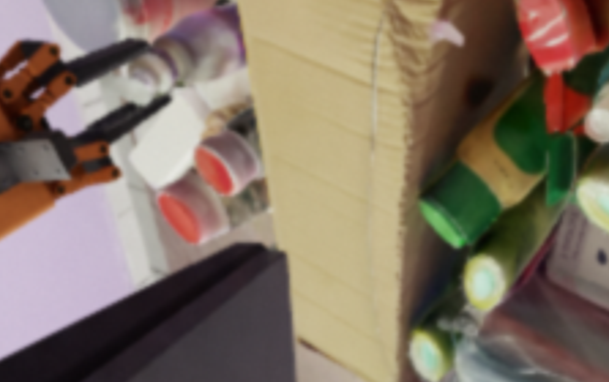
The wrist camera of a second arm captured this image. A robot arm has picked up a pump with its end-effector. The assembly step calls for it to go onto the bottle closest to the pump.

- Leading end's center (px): (151, 72)
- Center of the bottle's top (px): (159, 67)
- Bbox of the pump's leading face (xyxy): [130, 51, 172, 92]
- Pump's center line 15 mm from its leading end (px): (143, 81)
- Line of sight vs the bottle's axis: 51°
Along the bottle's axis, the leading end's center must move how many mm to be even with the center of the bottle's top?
Hard to tell at this size: about 0 to 23 mm. A closer look would help.
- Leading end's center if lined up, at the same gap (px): (151, 71)
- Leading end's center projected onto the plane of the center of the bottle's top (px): (159, 68)
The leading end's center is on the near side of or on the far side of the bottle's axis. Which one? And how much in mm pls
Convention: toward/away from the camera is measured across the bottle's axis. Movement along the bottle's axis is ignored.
Can't tell exactly from this view: probably between 10 mm to the near side and 4 mm to the far side. A closer look or another angle would help.
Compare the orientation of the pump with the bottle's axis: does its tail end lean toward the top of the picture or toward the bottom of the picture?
Down
